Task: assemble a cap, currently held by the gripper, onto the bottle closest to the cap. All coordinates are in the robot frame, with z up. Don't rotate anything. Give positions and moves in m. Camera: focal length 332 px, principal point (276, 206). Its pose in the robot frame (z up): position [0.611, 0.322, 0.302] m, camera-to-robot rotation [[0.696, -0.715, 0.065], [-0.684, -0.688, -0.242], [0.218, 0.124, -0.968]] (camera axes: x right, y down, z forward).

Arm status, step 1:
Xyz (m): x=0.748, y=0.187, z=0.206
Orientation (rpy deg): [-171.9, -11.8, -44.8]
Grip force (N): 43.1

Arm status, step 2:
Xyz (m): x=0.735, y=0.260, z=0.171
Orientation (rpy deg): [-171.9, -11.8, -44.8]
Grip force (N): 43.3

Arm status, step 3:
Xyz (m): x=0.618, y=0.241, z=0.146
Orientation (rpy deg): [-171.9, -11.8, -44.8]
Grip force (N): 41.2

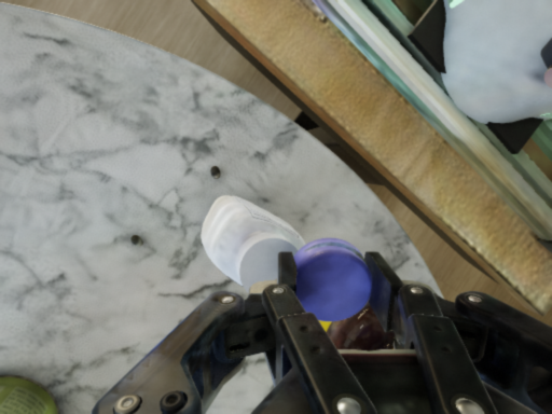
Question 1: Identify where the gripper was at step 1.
x=0.748, y=0.187, z=0.206
